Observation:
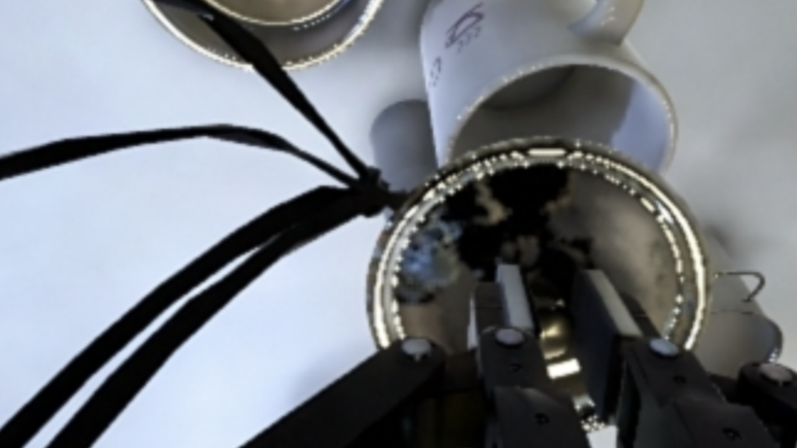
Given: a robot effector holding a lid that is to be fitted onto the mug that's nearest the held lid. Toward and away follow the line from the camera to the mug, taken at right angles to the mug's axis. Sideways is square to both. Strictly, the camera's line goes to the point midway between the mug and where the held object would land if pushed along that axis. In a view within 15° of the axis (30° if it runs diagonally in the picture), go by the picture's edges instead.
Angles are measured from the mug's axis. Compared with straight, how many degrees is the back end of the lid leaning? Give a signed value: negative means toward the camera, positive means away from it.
-21°

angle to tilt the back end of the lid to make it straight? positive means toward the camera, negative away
-21°

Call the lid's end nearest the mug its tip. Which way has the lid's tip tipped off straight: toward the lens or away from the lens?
Away from the lens, by 21°.

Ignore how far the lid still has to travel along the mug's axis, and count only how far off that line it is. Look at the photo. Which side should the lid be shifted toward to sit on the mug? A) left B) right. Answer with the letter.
B

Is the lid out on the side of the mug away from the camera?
Yes
